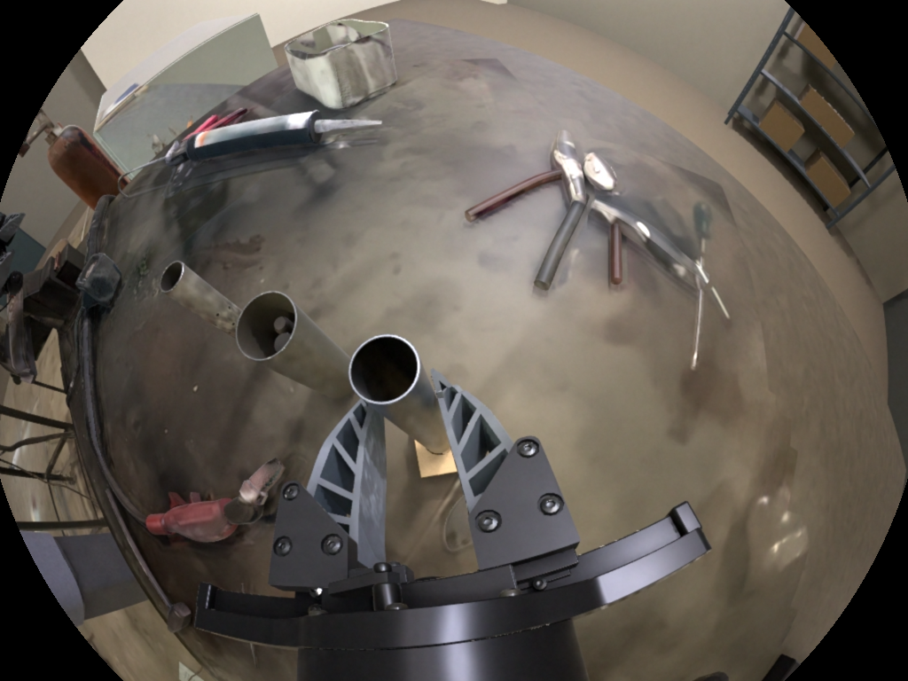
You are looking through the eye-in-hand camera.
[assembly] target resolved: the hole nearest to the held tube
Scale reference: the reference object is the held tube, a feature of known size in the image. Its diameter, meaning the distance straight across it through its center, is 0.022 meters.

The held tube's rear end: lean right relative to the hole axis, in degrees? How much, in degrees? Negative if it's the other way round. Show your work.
Leading end at [438, 438]
50 mm back along its center line: [429, 428]
If it were straight, that would be at [435, 437]
The difference has a component of 5.5 px left
At about 1.68 px/mm, that's 5.5 / 1.68 = 3.3 mm
Its rear end leans asin(3.3 / 50) = 4° that way, so its leading end points right
Answer: -4
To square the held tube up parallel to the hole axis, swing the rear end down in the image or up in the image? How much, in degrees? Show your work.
Leading end at [438, 438]
50 mm back along its center line: [429, 428]
If it were straight, that would be at [435, 437]
The difference has a component of 9.0 px up in the image
At about 1.66 px/mm, that's 9.0 / 1.66 = 5.4 mm
Its rear end leans asin(5.4 / 50) = 6° that way, so its leading end points down in the image
Answer: down, 6°
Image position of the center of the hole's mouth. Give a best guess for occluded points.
[438, 439]
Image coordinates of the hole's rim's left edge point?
[422, 438]
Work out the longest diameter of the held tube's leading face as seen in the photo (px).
29 px
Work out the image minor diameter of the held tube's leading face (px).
29 px
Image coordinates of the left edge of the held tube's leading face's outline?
[423, 438]
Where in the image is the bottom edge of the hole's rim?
[438, 455]
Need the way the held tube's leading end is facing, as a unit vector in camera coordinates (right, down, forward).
[0.06, 0.42, 0.91]
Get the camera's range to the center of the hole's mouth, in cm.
25.2 cm
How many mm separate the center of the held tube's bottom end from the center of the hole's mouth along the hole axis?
Hard to tell when looking along the axis: roughly 0 to 21 mm. A side view would settle it.
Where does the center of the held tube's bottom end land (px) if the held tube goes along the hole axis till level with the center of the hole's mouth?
[438, 439]
